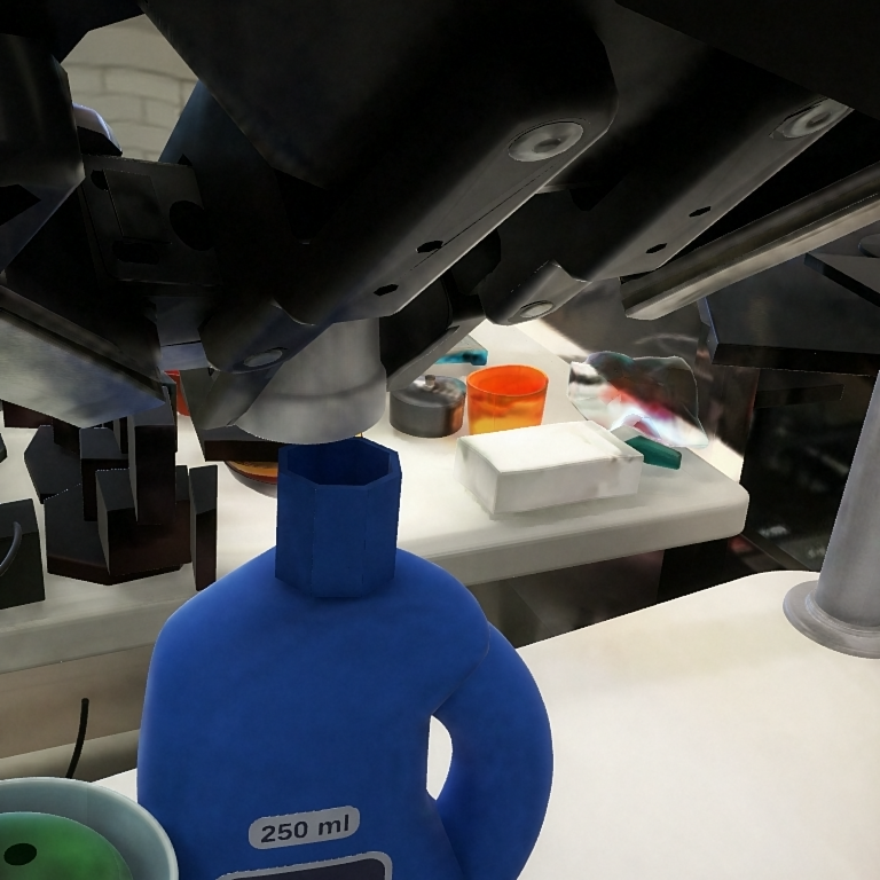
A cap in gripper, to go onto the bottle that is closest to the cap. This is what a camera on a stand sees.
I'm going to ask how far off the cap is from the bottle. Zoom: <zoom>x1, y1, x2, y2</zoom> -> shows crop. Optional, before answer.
<zoom>130, 260, 430, 560</zoom>
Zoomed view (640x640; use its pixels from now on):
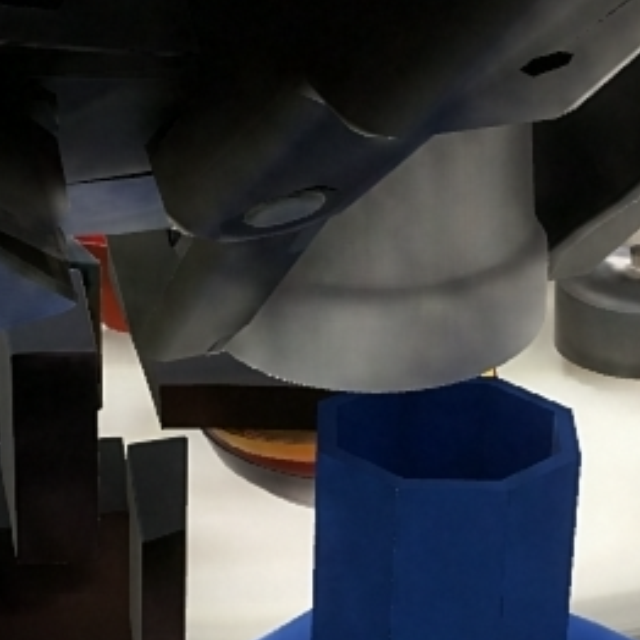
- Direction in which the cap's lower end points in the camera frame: [-0.06, 0.86, 0.50]
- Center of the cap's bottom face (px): [375, 308]
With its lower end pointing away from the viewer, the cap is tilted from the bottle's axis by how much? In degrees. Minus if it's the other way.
+5
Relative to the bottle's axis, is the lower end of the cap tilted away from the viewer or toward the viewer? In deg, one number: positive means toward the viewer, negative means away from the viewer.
-5
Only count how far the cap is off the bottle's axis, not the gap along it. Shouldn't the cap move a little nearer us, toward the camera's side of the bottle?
Yes
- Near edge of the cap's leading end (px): [369, 395]
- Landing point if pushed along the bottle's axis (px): [373, 376]
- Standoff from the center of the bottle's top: 5.5 mm
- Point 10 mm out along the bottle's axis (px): [455, 302]
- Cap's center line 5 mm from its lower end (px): [375, 249]
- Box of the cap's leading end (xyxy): [203, 233, 545, 394]
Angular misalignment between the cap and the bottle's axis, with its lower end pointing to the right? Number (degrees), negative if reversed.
+2
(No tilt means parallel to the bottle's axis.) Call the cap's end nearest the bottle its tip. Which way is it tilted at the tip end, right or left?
right
